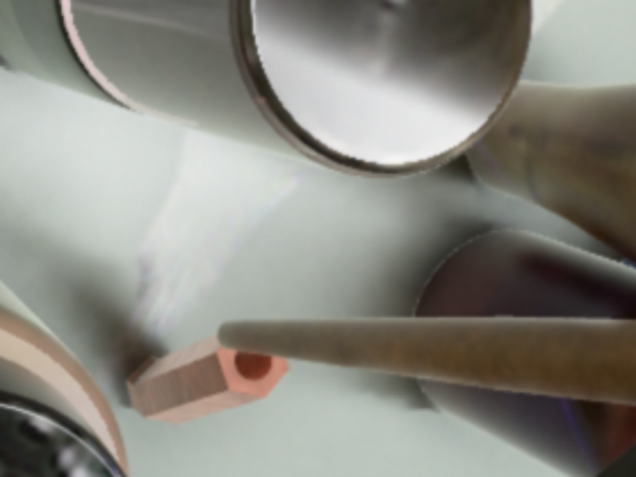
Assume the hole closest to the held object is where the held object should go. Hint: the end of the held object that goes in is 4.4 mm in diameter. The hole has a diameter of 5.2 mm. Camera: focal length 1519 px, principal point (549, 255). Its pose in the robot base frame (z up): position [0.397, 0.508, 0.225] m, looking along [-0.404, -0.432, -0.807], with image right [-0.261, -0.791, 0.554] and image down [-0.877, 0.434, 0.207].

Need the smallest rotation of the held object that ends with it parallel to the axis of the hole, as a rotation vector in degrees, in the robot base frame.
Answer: [5, 7, -1]
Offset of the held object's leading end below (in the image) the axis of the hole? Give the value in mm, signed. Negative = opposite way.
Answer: -4
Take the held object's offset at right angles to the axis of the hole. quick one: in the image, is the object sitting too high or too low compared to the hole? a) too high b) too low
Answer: a
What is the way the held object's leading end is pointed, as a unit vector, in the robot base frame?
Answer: [-0.25, 0.02, -0.97]
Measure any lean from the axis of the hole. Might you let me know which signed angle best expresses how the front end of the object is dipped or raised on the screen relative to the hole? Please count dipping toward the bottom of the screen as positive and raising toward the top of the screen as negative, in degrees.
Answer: -8.0°
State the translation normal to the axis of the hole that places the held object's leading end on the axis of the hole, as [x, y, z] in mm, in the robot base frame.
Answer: [-4.5, -2.1, 1.6]
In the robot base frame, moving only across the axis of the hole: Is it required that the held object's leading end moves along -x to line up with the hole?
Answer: Yes
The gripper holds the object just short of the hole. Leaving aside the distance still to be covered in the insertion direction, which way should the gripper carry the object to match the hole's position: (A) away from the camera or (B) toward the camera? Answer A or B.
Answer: A
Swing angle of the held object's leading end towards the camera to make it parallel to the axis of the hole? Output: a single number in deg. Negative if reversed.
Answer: 3.9
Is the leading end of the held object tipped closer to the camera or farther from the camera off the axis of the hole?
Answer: Farther
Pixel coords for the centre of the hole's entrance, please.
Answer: (253, 360)
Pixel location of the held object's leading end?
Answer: (227, 334)
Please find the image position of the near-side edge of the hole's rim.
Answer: (235, 367)
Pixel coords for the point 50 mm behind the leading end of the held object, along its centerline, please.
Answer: (375, 344)
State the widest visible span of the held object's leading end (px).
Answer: 28 px
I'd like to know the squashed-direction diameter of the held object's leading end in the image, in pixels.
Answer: 26 px
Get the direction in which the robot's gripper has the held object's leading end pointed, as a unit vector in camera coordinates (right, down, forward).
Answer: [-0.49, 0.02, 0.87]
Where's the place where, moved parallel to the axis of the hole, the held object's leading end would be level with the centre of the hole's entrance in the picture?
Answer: (223, 336)
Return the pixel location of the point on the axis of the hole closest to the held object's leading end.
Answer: (257, 359)
